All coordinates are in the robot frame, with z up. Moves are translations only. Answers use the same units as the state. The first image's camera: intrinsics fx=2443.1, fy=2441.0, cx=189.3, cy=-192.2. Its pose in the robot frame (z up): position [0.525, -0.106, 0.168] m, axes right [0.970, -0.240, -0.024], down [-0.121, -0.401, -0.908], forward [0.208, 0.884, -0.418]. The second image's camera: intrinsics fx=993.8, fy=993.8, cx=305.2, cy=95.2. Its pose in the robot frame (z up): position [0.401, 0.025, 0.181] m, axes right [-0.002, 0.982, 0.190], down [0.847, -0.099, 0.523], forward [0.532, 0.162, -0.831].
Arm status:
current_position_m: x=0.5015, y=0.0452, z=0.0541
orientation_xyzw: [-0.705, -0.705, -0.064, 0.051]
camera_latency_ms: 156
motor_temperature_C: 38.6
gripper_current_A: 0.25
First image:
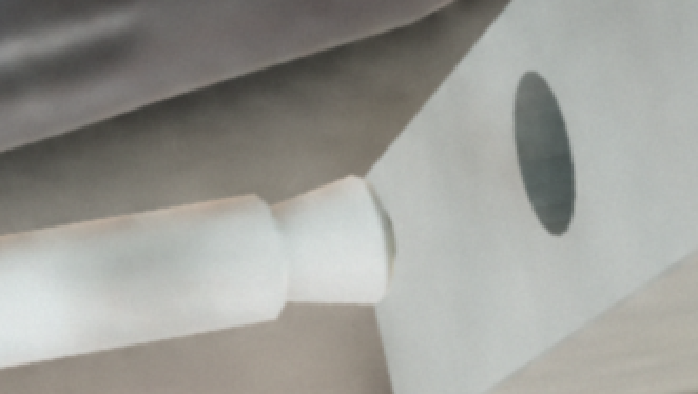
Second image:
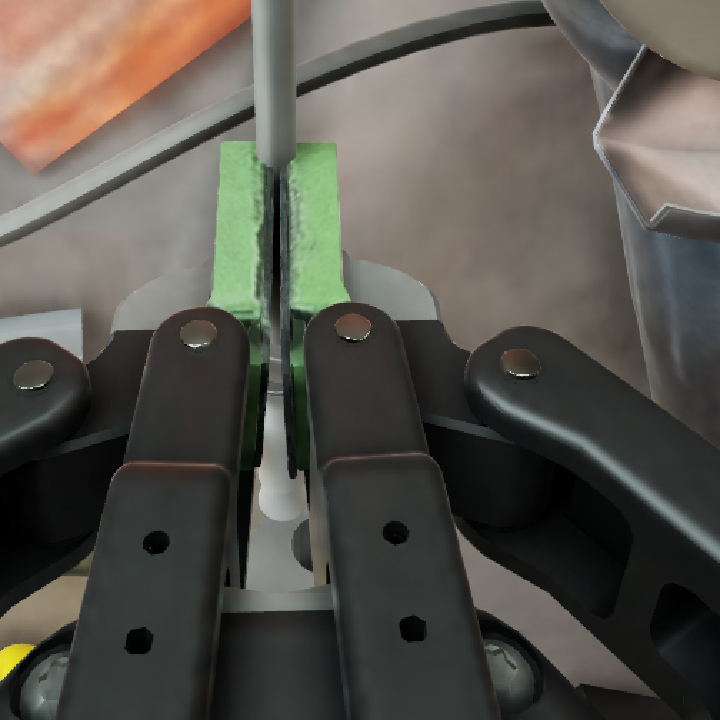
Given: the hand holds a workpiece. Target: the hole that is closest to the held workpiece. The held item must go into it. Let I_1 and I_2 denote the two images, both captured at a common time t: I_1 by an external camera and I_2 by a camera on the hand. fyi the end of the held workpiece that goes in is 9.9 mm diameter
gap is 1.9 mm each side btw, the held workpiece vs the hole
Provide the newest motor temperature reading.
38.6 C

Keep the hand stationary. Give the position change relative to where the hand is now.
x=0.0000, y=0.0000, z=0.0000
